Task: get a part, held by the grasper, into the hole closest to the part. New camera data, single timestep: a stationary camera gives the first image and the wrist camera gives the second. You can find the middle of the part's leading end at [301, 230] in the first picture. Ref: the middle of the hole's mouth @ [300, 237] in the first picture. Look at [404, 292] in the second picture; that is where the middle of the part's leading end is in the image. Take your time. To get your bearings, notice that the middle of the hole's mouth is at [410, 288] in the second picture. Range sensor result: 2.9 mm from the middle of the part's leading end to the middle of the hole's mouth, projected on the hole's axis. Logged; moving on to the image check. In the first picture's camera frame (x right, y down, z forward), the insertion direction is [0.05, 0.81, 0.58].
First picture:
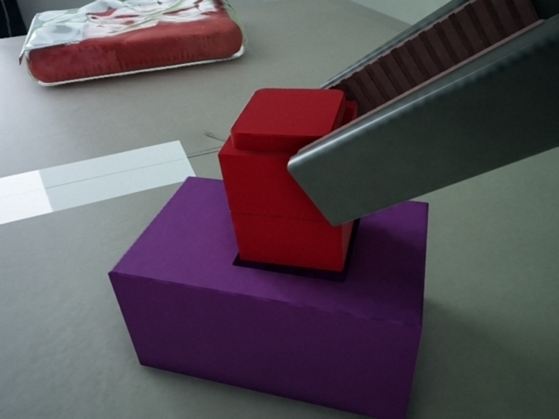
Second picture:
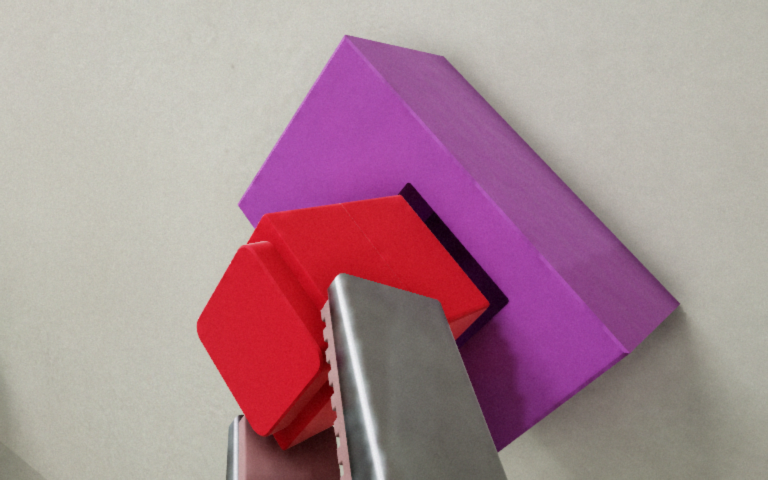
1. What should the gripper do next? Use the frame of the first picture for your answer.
Swing the part's tail end 3° right and 3° to the far side, pivoting on its leading end. Then guide it straight in.
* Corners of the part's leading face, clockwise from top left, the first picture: [268, 197], [357, 204], [342, 272], [239, 259]
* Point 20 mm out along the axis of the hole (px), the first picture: [298, 186]
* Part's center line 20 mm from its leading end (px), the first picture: [296, 180]
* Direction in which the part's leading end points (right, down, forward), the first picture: [0.10, 0.77, 0.62]
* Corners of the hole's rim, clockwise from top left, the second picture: [408, 181], [510, 301], [412, 391], [329, 278]
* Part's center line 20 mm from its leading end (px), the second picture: [343, 312]
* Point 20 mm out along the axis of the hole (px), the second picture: [357, 306]
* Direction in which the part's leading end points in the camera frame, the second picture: [0.64, -0.14, 0.75]
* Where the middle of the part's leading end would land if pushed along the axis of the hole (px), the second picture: [412, 289]
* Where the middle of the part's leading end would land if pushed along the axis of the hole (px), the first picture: [301, 237]
